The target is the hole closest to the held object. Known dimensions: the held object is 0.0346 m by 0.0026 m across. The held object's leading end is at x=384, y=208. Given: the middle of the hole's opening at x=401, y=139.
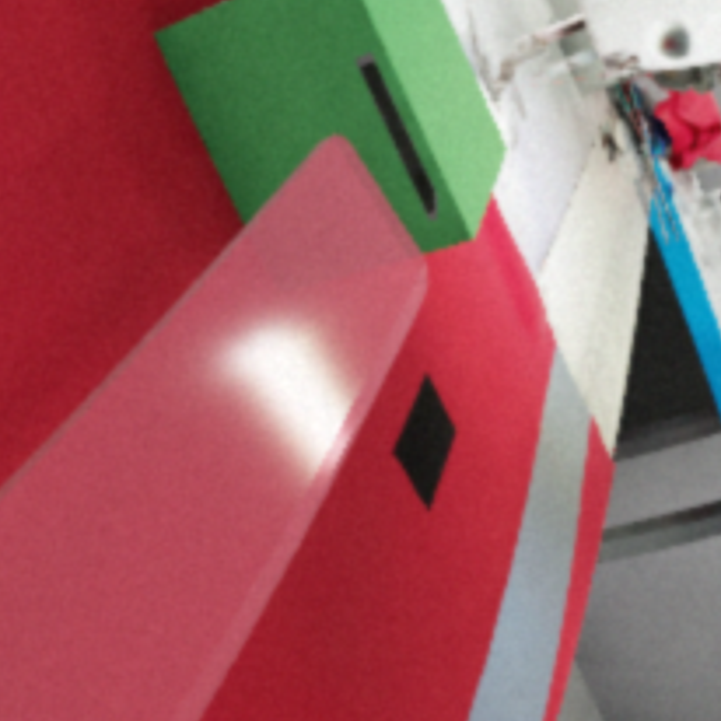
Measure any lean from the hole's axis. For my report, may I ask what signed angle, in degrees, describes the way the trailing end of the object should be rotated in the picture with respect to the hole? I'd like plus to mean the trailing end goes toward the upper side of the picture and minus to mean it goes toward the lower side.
+5°
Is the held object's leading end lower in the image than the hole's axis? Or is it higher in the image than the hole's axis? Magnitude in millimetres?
2 mm lower
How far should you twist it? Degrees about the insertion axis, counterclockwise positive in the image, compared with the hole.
-6
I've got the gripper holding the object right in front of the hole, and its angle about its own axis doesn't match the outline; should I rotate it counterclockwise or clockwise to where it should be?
Rotate it 6° clockwise.
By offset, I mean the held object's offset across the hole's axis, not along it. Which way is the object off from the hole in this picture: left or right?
right
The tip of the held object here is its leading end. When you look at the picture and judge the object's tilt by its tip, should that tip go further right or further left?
The tip should go further left.
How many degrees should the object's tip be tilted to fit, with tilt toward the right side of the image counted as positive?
-2°
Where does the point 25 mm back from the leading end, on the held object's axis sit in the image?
x=336, y=283
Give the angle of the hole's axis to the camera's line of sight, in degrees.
25
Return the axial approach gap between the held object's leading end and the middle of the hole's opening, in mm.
28
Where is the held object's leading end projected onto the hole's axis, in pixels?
x=362, y=194
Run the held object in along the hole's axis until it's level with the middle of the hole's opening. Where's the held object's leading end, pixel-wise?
x=420, y=151
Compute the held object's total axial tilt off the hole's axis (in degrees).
5
